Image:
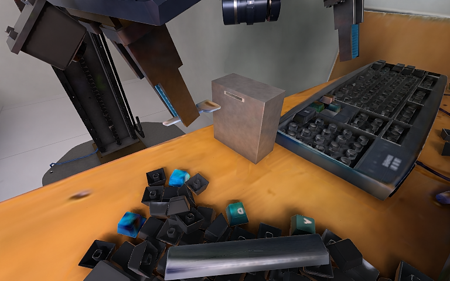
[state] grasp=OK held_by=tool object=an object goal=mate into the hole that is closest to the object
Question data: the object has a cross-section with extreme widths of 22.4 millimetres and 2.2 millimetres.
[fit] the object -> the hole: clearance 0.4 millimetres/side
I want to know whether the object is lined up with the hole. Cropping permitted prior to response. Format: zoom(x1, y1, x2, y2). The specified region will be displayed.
zoom(140, 30, 270, 160)
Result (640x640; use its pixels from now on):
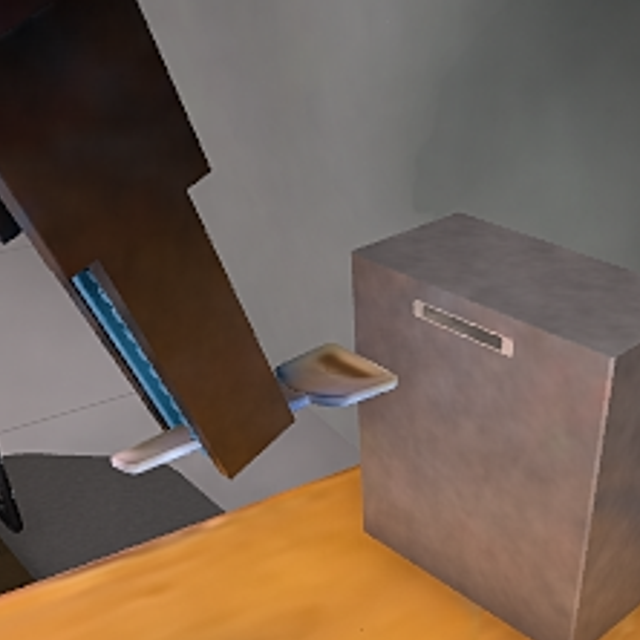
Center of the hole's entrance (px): (461, 327)
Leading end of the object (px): (366, 361)
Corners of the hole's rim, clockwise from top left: (422, 304), (503, 338), (502, 351), (422, 317)
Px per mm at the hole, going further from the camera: 3.2
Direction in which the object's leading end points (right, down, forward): [0.69, -0.42, 0.59]
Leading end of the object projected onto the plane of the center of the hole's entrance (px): (427, 333)
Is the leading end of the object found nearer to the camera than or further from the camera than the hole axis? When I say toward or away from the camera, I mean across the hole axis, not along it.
Further
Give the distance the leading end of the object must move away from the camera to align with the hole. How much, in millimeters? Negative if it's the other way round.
-11
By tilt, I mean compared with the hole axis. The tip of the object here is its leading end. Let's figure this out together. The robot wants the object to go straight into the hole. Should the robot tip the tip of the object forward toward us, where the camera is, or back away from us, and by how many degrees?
Forward toward us, 2 degrees.
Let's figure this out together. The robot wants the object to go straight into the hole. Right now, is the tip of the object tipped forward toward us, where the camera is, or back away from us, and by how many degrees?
Back away from us, 2 degrees.
